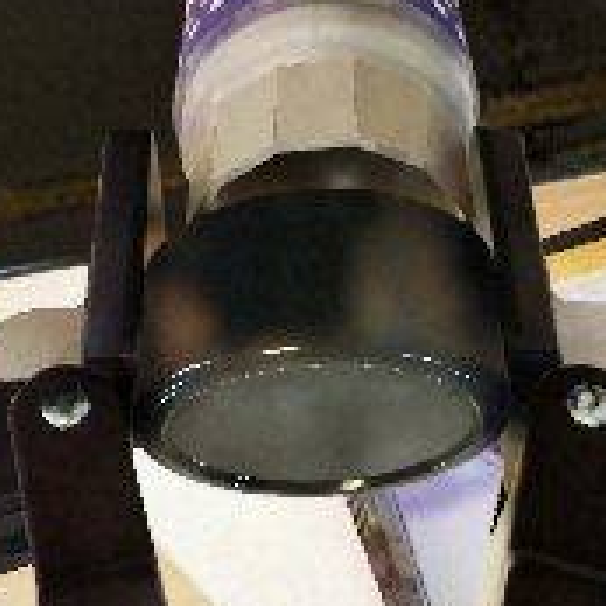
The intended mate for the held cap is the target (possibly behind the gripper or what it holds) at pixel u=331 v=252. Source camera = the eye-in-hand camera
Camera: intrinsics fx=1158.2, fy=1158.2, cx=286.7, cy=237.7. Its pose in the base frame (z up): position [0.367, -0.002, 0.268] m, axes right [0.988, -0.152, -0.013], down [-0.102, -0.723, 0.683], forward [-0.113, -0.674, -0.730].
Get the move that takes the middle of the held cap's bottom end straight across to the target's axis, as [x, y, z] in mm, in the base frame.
[1.2, -2.5, 0.0]
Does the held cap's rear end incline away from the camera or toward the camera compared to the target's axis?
Away
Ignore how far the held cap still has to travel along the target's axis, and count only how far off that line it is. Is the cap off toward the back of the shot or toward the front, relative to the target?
Toward the front
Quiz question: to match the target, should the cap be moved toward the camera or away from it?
Away from it
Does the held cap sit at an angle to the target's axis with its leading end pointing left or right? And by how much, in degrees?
0 deg
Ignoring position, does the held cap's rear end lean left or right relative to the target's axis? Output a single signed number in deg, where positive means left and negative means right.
0
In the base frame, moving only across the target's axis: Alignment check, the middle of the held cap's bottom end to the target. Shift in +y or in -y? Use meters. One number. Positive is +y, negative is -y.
-0.002
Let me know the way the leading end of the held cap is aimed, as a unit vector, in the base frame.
[0.02, 0.25, -0.97]
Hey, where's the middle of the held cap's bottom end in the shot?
[320, 282]
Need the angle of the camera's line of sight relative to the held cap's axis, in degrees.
60 deg
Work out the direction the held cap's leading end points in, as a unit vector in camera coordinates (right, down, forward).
[0.00, -0.84, 0.54]
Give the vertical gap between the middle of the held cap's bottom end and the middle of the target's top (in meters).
0.008 m
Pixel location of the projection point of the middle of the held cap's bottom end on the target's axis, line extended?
[332, 294]
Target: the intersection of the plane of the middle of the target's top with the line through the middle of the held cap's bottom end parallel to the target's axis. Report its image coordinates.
[320, 239]
